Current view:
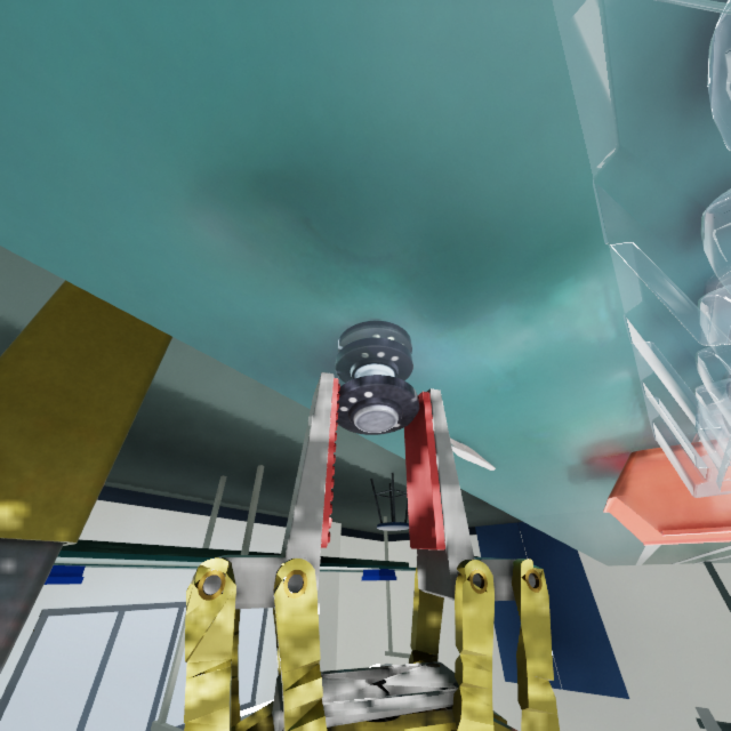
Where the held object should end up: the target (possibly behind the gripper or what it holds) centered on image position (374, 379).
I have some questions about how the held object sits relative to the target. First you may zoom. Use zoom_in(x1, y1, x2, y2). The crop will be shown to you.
zoom_in(280, 320, 420, 460)
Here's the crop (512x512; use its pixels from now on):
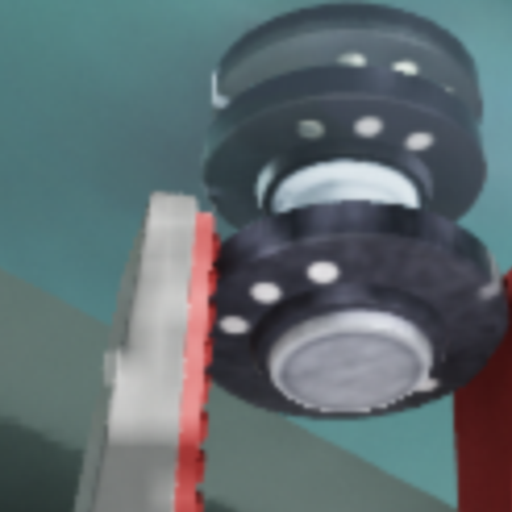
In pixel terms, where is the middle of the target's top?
x=345, y=215
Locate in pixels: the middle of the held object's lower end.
x=346, y=300
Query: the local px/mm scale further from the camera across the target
4.3
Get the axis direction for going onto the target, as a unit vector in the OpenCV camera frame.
[-0.01, -0.82, 0.58]
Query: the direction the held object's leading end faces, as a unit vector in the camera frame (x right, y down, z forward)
[-0.03, -0.73, 0.68]
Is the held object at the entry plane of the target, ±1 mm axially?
no
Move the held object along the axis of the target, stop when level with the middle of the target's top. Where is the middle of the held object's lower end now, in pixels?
x=343, y=203
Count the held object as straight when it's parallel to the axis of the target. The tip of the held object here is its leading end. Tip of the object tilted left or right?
Left
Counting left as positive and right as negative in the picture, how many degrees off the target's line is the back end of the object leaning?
-2°
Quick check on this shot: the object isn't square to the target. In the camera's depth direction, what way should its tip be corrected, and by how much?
Toward the camera, 8°
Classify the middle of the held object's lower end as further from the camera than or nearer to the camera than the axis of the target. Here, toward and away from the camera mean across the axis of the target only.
nearer
